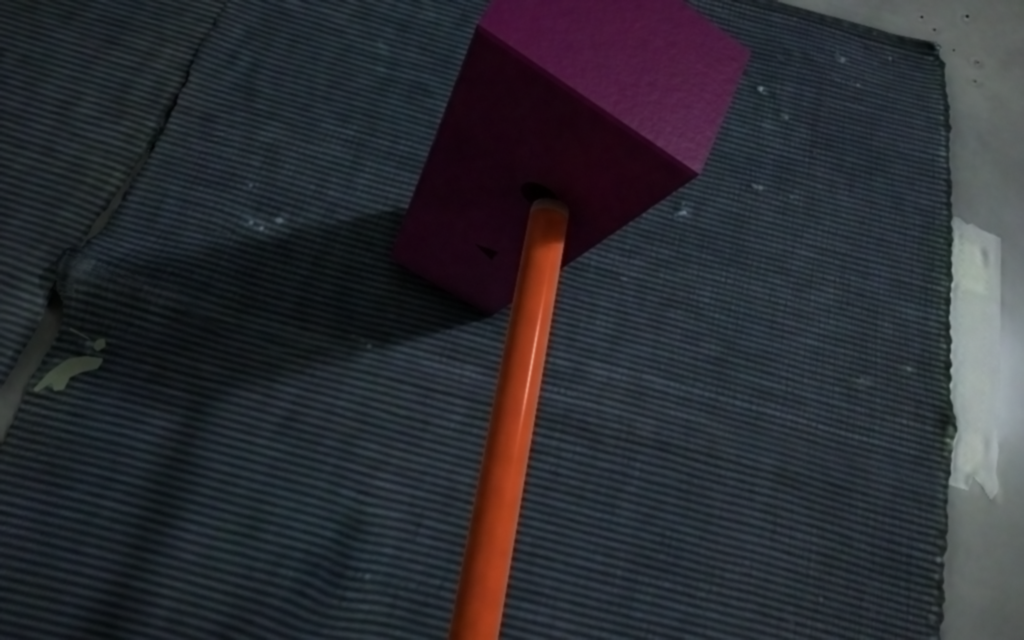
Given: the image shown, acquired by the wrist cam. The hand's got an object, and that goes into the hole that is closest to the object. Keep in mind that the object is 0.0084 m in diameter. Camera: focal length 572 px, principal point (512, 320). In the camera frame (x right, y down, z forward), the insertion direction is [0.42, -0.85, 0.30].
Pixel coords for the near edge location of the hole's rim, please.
(544, 186)
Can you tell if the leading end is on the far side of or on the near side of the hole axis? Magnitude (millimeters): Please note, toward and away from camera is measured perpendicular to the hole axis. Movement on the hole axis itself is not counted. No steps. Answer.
near side, 2.4 mm
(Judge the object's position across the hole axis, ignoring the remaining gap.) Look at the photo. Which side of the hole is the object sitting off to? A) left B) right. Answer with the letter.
B
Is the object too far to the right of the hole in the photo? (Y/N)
Y
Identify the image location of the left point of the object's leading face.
(531, 203)
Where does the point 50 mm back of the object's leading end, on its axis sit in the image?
(509, 435)
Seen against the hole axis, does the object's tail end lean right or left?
right
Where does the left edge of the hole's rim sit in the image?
(520, 186)
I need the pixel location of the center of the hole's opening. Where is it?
(539, 196)
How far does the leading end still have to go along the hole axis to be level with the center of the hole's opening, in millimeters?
2.7 mm
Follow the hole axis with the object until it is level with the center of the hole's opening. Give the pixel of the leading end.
(555, 198)
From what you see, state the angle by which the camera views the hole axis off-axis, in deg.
60.2°
